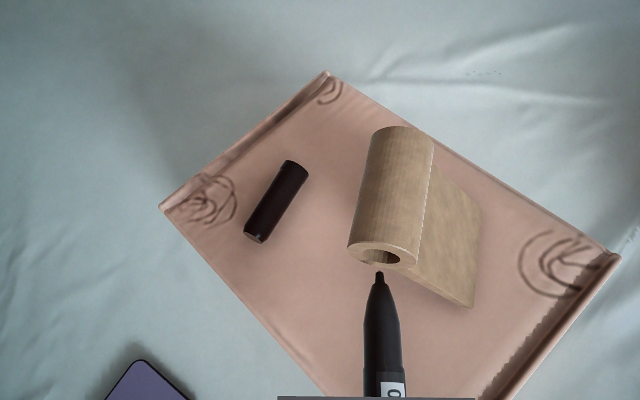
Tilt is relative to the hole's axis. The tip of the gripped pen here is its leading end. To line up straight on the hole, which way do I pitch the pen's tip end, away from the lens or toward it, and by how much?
Toward the lens, 4°
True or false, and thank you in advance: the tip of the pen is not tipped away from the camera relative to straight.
False
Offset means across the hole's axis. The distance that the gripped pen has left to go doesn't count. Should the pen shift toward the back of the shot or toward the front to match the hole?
Toward the front
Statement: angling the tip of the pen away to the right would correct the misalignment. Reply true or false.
true
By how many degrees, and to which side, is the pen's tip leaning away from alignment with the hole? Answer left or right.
12 degrees, left
